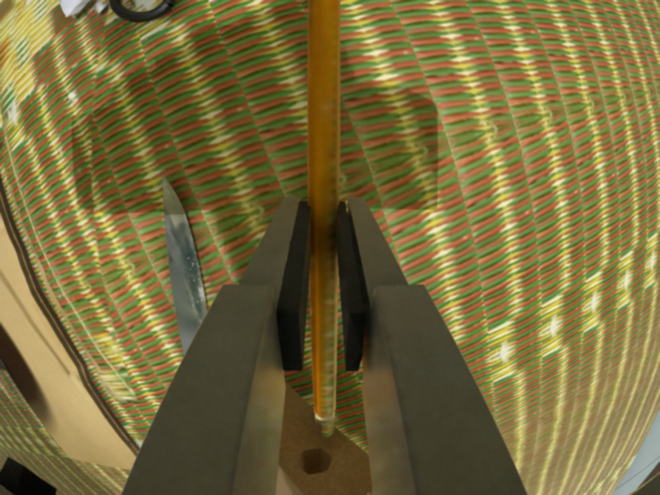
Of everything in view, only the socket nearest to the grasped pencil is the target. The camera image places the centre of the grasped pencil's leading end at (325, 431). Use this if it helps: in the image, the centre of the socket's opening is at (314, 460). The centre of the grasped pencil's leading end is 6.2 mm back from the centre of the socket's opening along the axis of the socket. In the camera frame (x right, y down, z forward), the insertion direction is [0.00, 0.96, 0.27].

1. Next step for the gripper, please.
Tilt the grasped pencil's rear end 4° away from the camera, pivoting on its leading end. Shift the grasped pencil 0.004 m left and 0.010 m towards the camera. Then push it straight in.
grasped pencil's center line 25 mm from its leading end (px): (324, 389)
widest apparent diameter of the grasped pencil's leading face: 18 px
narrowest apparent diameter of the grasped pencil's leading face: 13 px
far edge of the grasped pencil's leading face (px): (324, 425)
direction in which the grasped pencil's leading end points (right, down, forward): [0.00, 0.94, 0.34]
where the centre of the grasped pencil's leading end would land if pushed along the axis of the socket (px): (325, 441)
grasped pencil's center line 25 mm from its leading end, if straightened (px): (324, 385)
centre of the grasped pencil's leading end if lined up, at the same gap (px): (313, 451)
